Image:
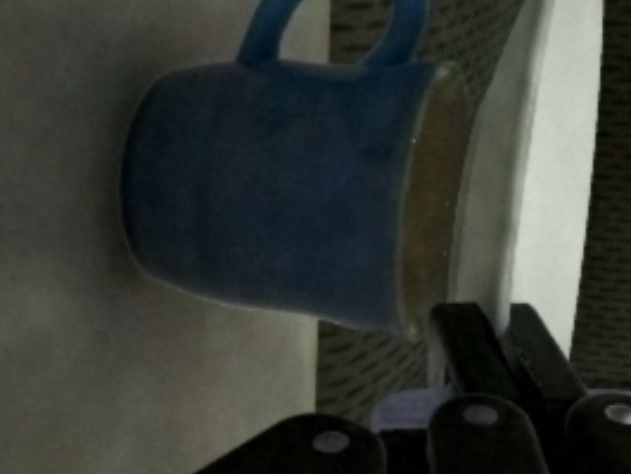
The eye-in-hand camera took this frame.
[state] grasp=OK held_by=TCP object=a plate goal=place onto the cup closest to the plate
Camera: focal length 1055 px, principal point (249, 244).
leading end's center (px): (481, 241)

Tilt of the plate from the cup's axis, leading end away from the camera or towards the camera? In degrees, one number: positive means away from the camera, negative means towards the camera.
0
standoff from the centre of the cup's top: 11.3 mm

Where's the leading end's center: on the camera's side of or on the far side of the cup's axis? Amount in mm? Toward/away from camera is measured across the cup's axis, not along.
Can't tell exactly from this view: somewhere between 8.0 mm to the camera's side and 3.0 mm to the far side. A closer look or another angle would help.
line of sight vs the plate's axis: 81°
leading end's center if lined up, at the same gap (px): (490, 208)
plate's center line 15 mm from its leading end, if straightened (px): (554, 249)
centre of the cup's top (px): (439, 203)
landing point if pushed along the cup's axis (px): (429, 234)

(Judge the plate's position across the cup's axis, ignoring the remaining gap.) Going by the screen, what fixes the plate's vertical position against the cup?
Bring it higher

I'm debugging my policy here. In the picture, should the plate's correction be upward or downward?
Upward
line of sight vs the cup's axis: 78°
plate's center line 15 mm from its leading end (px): (554, 249)
